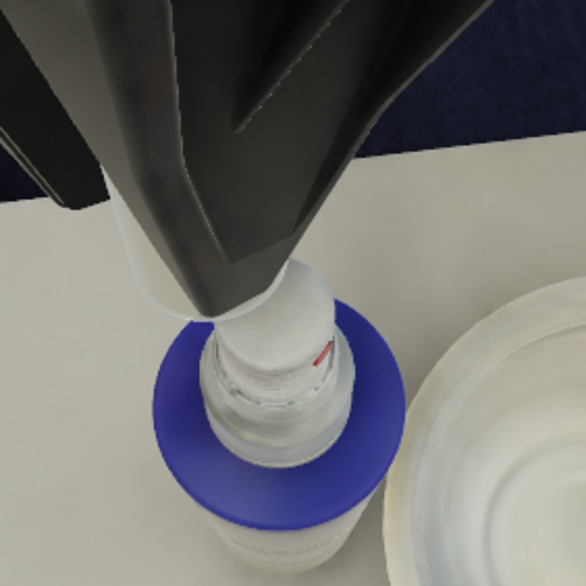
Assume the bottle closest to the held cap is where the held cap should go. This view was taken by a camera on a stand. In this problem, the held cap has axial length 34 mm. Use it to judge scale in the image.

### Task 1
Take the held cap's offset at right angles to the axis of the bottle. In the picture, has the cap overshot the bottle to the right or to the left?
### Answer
It has overshot to the left.

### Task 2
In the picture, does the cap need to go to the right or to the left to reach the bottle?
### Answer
It needs to go to the right.

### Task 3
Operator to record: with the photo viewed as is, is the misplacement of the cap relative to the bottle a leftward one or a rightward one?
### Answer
Leftward

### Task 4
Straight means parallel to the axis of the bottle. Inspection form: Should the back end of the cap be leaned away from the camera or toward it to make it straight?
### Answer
The back end should be leaned 7.9° toward the camera.

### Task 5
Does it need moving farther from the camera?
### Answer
No.
